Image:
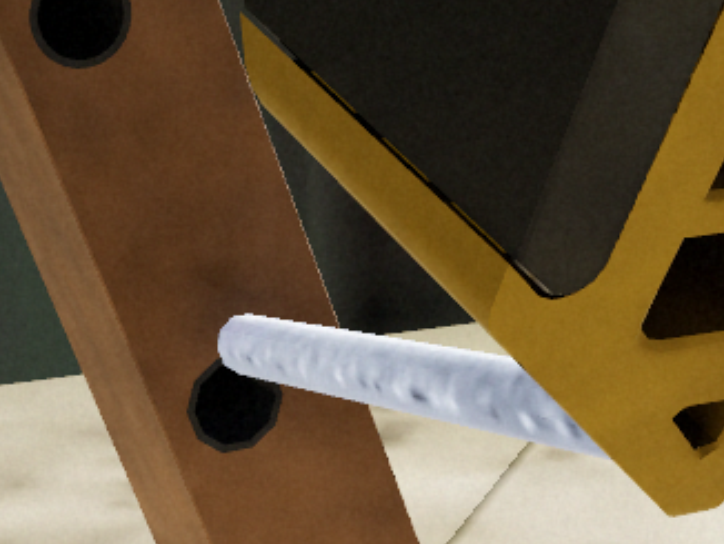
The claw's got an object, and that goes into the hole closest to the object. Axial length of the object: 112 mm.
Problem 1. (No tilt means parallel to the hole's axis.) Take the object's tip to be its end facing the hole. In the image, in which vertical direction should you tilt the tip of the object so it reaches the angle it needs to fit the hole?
Up
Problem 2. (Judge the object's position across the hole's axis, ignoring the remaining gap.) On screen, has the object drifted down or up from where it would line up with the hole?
Up
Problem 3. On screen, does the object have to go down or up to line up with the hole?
Down
